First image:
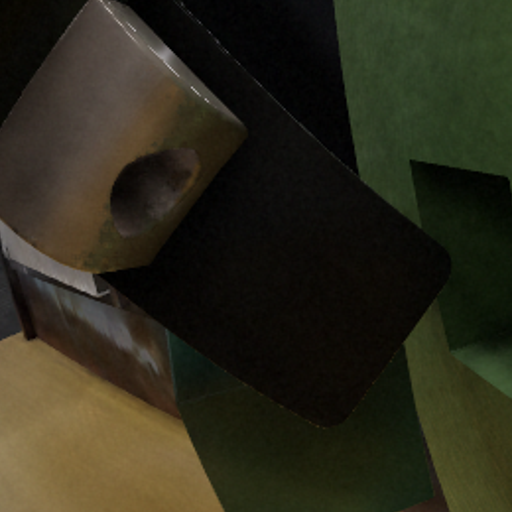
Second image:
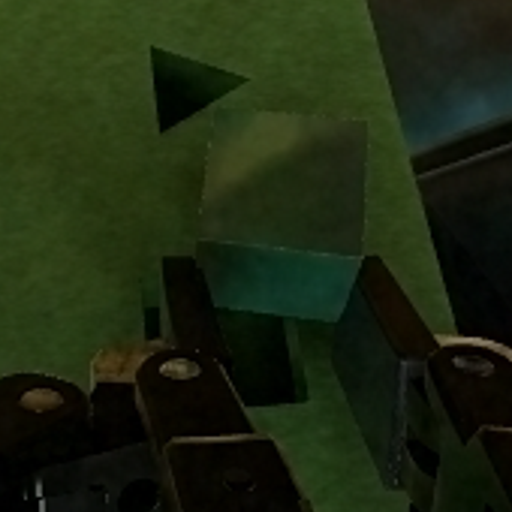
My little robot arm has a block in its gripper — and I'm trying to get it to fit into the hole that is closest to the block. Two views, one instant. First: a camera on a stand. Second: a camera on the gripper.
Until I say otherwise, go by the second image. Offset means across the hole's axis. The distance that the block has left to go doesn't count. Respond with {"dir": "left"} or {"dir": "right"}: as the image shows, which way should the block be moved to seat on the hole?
{"dir": "left"}
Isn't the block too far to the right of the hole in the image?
Yes
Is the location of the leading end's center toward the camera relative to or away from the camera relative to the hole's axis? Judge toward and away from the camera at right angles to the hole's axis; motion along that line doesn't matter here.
away
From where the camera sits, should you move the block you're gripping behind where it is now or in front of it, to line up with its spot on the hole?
In front
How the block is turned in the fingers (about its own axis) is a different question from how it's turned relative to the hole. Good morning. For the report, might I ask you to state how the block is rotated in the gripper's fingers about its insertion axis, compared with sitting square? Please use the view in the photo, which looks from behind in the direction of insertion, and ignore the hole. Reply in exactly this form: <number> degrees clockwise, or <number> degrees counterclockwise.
10.1 degrees clockwise
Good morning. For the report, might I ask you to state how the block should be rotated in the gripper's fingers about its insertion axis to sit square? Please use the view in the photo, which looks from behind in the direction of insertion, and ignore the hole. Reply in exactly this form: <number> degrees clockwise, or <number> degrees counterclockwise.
10.1 degrees counterclockwise
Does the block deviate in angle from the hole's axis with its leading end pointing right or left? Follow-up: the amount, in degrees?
left, 0.8°
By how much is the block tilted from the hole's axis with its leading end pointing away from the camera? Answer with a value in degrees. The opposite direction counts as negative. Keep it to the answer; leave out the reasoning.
1.2
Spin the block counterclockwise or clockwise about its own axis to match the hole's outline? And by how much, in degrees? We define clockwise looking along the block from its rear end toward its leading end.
counterclockwise, 13.4°
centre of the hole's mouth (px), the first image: x=472, y=283
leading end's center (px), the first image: x=381, y=369
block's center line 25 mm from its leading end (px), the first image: x=199, y=424
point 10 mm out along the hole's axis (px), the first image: x=393, y=309
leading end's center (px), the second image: x=272, y=249
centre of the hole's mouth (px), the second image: x=221, y=336
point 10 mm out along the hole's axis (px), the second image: x=222, y=313
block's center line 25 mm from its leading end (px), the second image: x=285, y=178
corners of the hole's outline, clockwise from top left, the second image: x=139, y=275, x=284, y=261, x=309, y=401, x=152, y=416
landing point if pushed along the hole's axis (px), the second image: x=268, y=276
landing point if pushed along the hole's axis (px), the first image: x=455, y=342
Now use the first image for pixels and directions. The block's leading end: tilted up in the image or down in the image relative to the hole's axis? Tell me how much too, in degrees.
down, 1.5°
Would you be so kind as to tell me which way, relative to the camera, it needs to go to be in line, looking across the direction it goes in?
Toward the camera
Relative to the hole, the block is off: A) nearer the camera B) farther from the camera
B
